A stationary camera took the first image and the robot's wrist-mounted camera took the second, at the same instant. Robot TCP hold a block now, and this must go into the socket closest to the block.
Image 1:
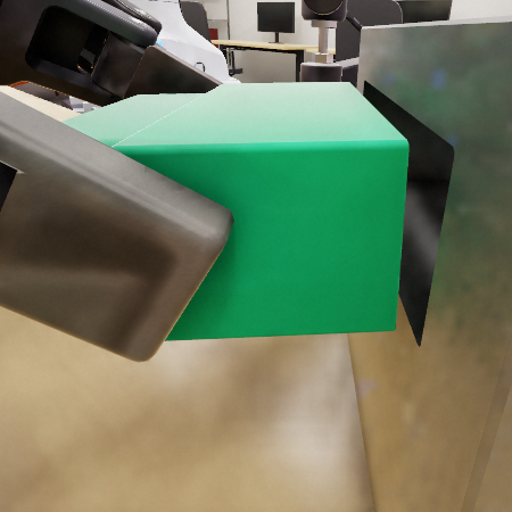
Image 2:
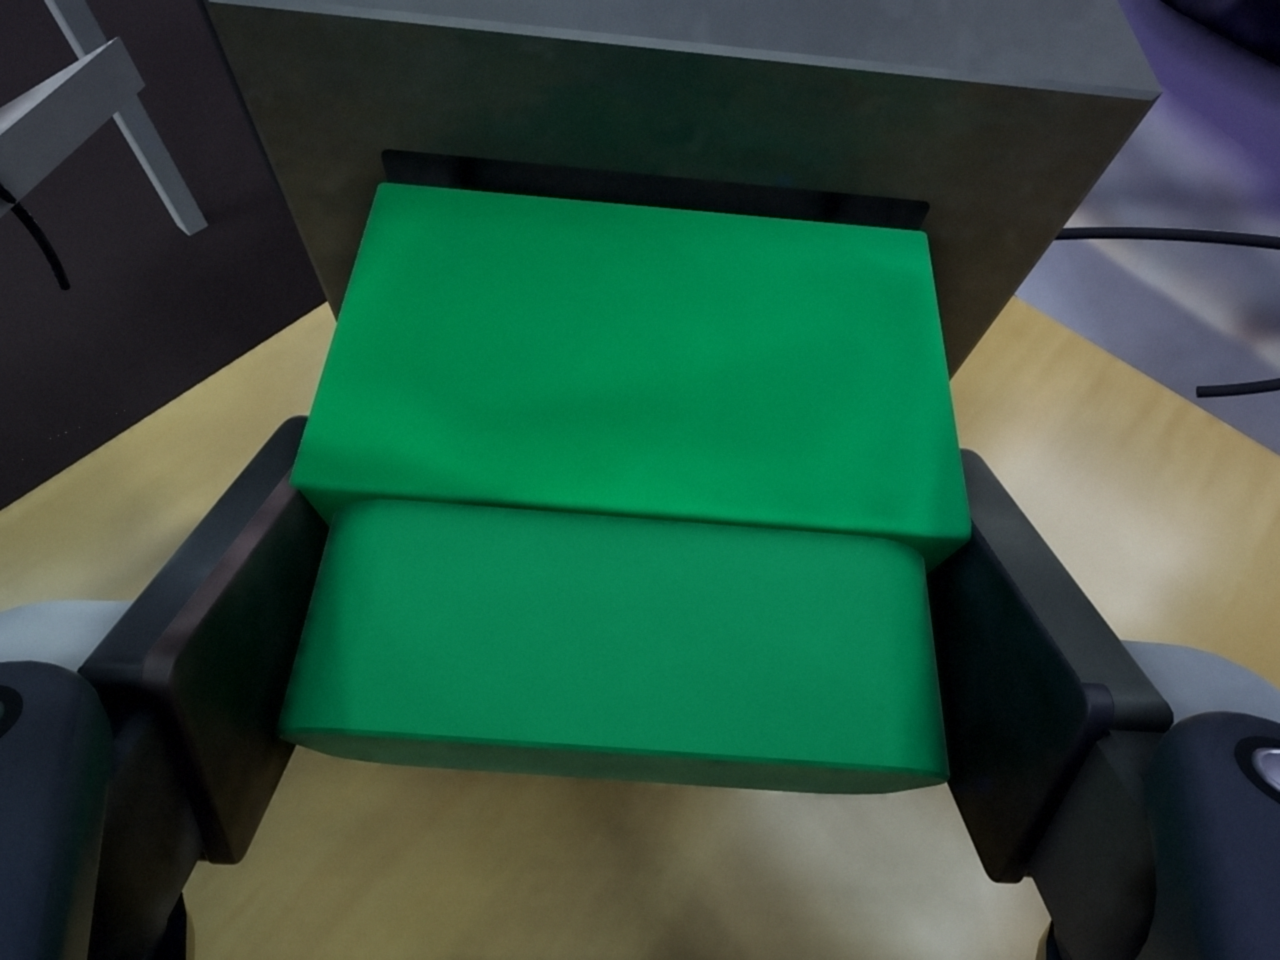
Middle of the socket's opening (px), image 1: (383, 171)
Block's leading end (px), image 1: (365, 167)
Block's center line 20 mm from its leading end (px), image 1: (276, 169)
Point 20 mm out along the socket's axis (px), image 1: (295, 169)
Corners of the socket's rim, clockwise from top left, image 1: (364, 79), (455, 148), (419, 350), (356, 179)
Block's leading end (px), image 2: (646, 297)
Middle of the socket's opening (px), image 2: (648, 278)
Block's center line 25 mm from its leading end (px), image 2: (634, 465)
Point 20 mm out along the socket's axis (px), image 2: (642, 398)
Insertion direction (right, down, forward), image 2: [0.04, -0.87, 0.49]
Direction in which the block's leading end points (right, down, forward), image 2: [0.06, -0.89, 0.45]
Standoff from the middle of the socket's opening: 4.2 mm
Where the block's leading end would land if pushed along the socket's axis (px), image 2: (647, 273)
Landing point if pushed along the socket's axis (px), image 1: (383, 167)

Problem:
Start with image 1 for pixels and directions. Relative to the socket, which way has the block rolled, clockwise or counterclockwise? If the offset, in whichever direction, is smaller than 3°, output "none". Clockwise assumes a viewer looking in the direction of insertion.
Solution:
none

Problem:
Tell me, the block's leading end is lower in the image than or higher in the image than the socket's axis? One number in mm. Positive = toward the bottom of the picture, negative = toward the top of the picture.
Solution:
-0.8

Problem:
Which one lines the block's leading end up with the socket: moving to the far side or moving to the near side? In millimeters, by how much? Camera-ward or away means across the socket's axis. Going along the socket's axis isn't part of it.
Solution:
Far side, 0.1 mm

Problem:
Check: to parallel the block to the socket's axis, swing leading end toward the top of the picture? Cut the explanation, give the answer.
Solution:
No

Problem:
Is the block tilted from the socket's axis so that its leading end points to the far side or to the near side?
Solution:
Near side

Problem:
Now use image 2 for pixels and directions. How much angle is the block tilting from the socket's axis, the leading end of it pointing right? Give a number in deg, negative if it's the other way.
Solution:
1
